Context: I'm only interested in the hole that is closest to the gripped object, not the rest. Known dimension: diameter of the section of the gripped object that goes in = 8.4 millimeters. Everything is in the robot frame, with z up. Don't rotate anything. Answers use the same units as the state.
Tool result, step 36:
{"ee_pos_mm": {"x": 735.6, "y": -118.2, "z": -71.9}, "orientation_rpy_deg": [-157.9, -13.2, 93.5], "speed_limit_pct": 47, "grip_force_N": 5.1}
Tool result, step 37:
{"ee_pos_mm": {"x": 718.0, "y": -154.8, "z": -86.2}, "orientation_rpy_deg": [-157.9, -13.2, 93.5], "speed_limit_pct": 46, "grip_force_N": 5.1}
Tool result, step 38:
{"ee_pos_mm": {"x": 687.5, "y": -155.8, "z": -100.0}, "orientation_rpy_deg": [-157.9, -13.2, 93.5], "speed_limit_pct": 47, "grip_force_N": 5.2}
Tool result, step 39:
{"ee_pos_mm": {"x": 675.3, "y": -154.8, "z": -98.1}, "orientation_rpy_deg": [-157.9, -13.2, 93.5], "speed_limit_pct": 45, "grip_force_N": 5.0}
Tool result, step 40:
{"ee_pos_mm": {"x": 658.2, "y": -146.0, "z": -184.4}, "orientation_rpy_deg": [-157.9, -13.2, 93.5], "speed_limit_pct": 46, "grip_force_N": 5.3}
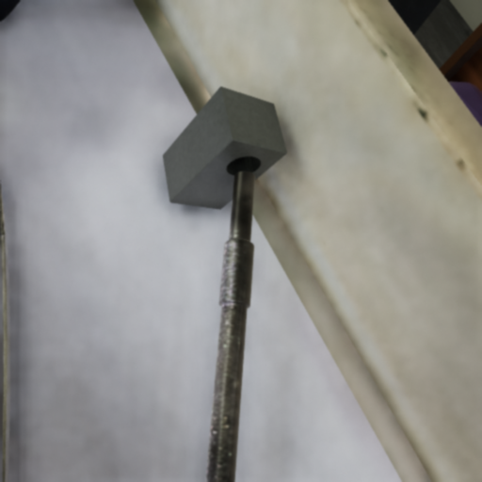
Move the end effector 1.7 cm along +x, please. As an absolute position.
{"x": 675.2, "y": -146.0, "z": -184.4}
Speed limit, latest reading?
46%
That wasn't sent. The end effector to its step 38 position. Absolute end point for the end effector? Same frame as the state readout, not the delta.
{"x": 687.5, "y": -155.8, "z": -100.0}
